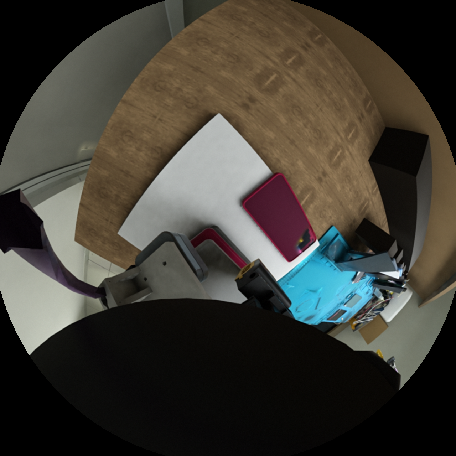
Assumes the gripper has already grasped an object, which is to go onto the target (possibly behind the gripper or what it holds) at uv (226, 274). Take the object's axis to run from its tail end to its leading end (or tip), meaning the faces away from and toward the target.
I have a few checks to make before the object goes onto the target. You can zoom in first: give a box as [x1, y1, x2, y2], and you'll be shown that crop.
[140, 120, 350, 330]
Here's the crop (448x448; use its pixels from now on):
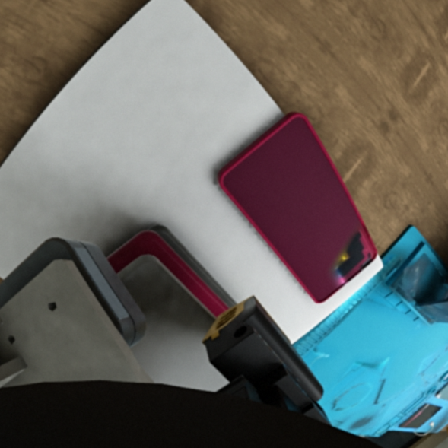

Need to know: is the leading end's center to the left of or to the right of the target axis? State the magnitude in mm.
left, 7.7 mm

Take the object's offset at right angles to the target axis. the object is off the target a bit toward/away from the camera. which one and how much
toward, 16.8 mm

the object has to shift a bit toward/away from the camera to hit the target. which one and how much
away, 16.8 mm

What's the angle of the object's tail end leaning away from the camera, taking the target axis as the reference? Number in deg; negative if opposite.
0

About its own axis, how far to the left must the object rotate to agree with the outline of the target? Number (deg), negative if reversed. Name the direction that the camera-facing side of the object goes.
1

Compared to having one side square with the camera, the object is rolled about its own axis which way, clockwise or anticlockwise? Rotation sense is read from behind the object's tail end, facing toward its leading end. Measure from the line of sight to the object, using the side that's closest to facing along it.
anticlockwise

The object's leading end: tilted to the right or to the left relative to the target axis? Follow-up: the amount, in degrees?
left, 5 deg

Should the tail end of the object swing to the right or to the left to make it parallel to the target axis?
left

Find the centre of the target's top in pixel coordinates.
(183, 330)

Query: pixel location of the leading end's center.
(177, 353)

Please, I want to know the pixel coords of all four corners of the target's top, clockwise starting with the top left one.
(70, 294), (151, 232), (270, 352), (204, 391)

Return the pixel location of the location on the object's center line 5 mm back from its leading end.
(179, 359)

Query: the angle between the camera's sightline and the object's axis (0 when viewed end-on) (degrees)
49 deg

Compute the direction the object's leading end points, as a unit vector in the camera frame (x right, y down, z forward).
[-0.26, -0.45, 0.85]

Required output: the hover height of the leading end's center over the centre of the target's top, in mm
34.8 mm

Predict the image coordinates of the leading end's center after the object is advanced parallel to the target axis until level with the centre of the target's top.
(169, 316)

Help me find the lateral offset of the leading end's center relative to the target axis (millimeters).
18.5 mm
